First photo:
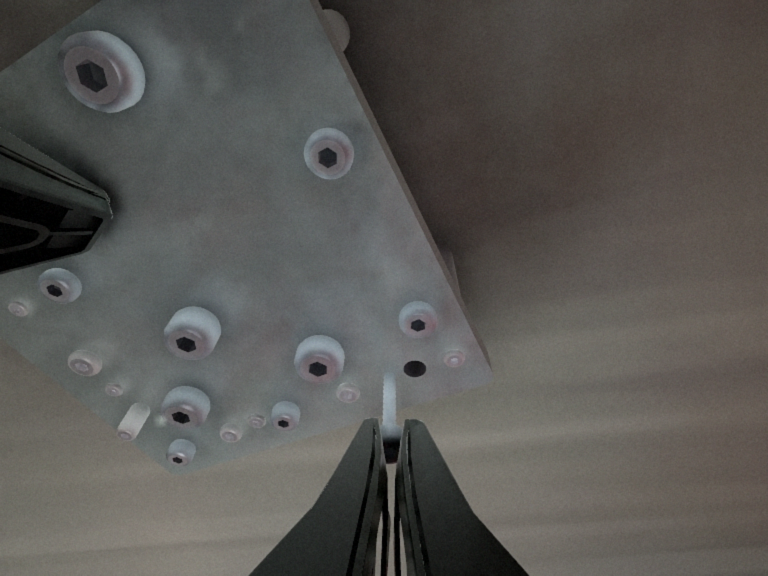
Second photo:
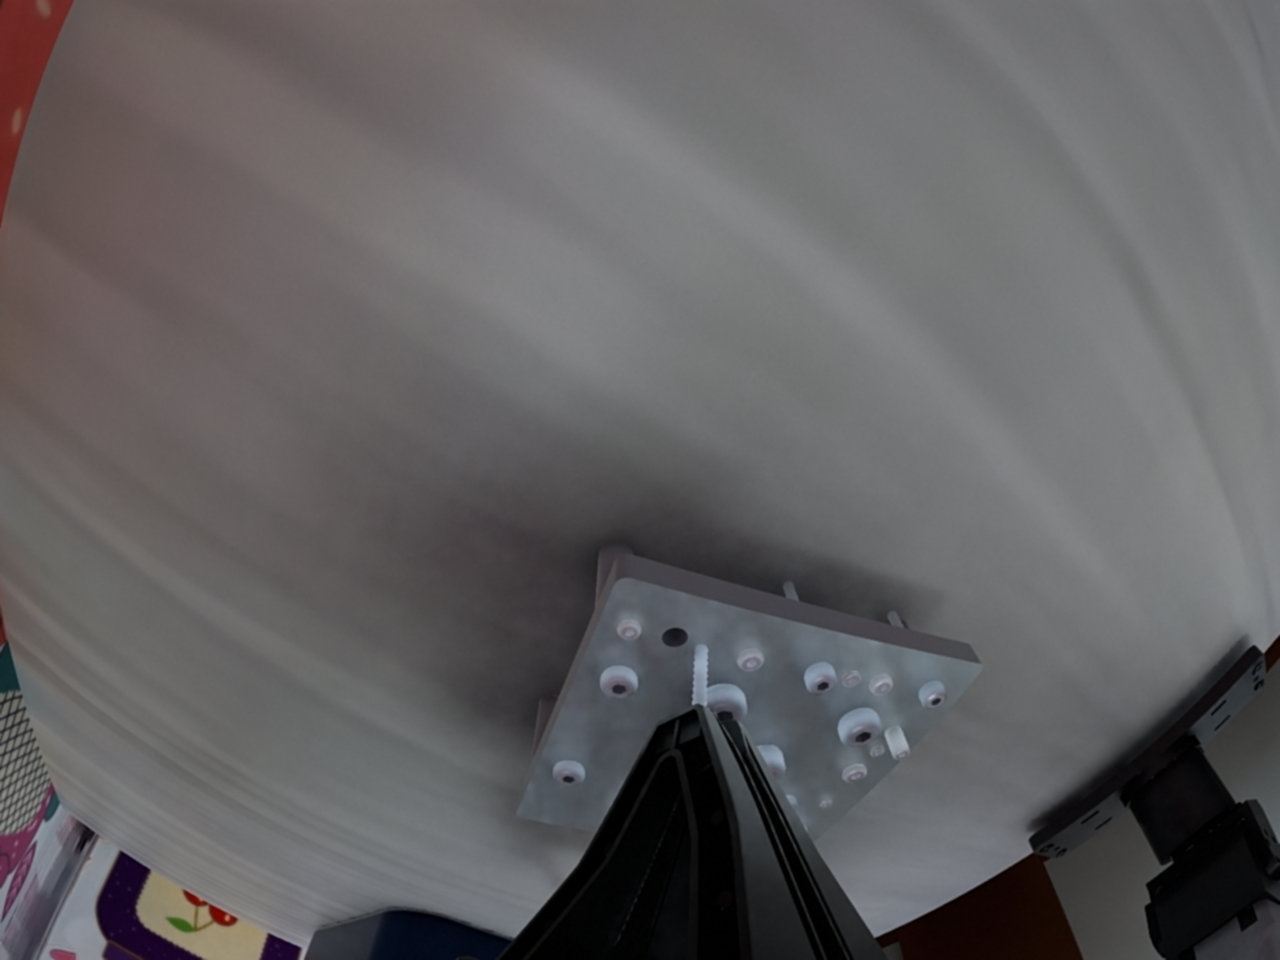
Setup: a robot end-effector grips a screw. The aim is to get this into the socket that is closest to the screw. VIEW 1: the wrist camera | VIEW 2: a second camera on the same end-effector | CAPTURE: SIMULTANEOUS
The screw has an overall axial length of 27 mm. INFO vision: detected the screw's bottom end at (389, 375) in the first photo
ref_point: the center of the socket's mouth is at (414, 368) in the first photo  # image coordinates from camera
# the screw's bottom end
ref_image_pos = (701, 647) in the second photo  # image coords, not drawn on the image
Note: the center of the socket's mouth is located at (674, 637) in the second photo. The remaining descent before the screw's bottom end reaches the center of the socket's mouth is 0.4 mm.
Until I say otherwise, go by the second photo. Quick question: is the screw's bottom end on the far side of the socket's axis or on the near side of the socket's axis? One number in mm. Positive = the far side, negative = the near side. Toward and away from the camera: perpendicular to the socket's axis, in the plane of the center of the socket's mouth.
4.1

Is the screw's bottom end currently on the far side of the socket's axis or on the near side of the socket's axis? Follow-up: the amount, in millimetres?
Far side, 4.1 mm

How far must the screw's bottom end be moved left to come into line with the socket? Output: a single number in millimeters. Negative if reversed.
5.9

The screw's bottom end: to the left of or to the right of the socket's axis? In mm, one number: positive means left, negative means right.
-5.9

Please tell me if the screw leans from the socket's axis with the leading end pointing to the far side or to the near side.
Near side

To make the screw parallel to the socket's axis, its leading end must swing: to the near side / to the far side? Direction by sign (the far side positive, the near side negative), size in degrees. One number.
5

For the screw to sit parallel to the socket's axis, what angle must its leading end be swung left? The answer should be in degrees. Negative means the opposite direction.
7

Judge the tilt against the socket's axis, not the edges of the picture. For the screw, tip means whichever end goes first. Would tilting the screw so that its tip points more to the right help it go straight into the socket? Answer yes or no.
no
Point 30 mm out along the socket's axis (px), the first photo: (419, 469)
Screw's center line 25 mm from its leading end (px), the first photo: (389, 444)
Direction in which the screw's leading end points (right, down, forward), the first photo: [0.01, -0.43, 0.90]
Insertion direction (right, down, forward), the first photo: [0.03, -0.56, 0.83]
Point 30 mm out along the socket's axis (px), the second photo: (684, 739)
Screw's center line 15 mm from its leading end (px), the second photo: (699, 698)
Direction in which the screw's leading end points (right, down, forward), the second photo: [0.10, -0.55, 0.83]
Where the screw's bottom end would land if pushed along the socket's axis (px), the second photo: (701, 646)
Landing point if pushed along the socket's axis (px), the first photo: (389, 374)

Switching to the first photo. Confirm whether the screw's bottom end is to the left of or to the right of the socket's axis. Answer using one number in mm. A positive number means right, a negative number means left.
-6.9

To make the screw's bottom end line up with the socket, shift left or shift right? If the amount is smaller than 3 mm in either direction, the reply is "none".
Right
